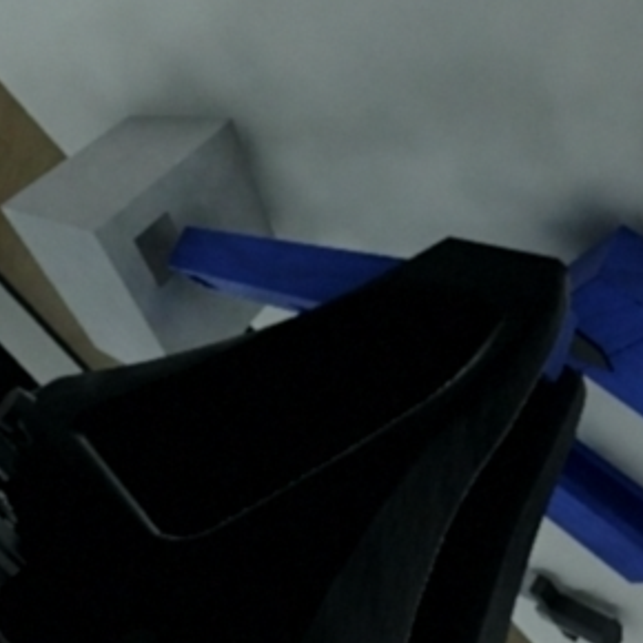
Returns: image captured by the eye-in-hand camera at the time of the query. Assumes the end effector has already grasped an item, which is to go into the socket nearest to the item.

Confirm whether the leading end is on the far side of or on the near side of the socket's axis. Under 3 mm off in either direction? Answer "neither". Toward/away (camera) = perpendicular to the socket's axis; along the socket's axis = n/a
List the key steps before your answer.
Leading end at x=195, y=257, socket at x=163, y=250
Gap along the axis ≈ 3.8 mm
Pushed straight in, it lands at x=186, y=255
Its miss has a component of 23.9 px to the far side
Scale that way ≈ 2.74 px/mm
Offset = 23.9 / 2.74 = 8.7 mm
Answer: Far side
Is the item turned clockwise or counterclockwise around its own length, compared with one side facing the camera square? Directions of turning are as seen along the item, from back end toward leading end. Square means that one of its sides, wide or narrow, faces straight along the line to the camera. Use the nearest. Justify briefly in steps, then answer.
Across its leading end, its midline runs from x=186, y=277 to x=204, y=238
Square to the camera, that would run from x=191, y=279 to x=200, y=236
So it's rolled about 16° clockwise
Answer: Clockwise
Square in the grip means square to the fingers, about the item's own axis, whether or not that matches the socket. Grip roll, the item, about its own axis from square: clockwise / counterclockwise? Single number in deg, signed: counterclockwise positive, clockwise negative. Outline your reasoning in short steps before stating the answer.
Across its leading end, its midline runs from x=186, y=277 to x=204, y=238
Square in the fingers, that would run from x=180, y=271 to x=210, y=244
So it's rolled about 27° counterclockwise
Answer: 27
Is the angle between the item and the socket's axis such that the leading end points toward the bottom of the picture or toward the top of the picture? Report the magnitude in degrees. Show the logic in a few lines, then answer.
Leading end at x=195, y=257
30 mm back along its center line: x=272, y=274
If it were straight, that would be at x=280, y=280
The difference has a component of 4.2 px toward the top of the picture
At about 4.22 px/mm, that's 4.2 / 4.22 = 1.0 mm
Its back end leans asin(1.0 / 30) = 2° that way, so its leading end points toward the bottom of the picture
Answer: Down, 2°
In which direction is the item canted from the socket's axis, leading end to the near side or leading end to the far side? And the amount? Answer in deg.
Far side, 6°
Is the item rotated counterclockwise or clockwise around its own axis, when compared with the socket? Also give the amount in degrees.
Counterclockwise, 26°
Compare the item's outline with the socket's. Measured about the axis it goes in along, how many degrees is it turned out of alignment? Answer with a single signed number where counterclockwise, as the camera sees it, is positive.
+26 degrees
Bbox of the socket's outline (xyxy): [132, 210, 191, 289]
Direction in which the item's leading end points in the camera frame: [-0.65, -0.14, 0.75]
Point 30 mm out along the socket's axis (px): x=245, y=272
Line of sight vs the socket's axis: 41°
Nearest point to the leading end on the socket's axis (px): x=172, y=252
